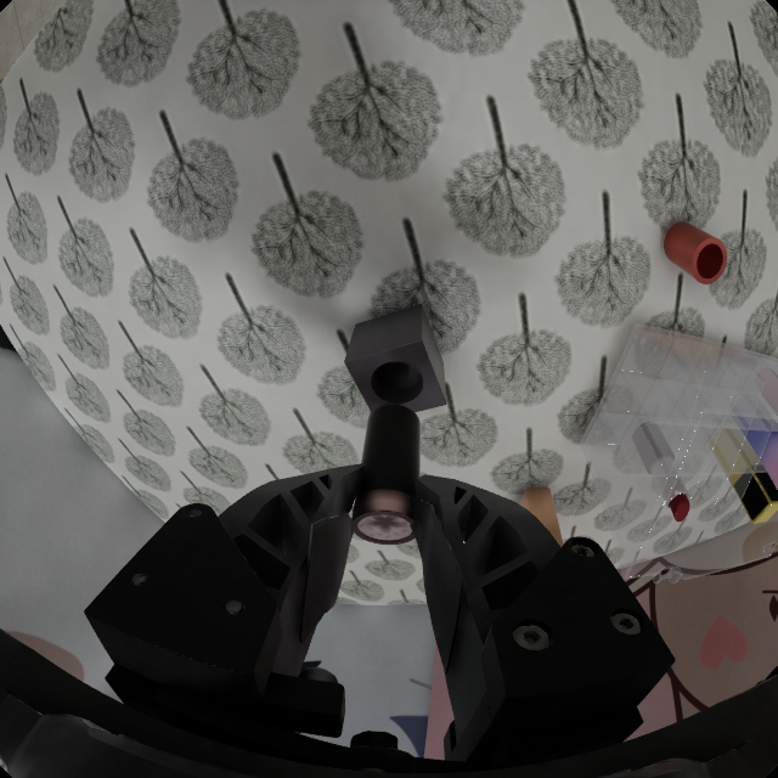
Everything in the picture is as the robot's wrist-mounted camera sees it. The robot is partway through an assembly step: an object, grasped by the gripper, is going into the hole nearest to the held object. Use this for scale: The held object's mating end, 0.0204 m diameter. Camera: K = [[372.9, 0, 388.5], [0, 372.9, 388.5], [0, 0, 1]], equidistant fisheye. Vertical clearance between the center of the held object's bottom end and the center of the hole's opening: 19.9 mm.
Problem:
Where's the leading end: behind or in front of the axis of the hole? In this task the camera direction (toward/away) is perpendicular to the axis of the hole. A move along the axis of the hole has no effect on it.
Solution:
Behind
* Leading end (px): (393, 424)
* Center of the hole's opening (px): (397, 383)
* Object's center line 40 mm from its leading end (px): (386, 513)
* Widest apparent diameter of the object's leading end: 53 px
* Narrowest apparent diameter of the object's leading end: 38 px
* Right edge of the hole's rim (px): (423, 385)
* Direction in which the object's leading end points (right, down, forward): [0.06, -0.63, 0.78]
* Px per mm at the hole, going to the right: 2.4
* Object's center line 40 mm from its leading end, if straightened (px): (385, 512)
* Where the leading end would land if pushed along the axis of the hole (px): (396, 391)
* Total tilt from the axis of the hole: 1°
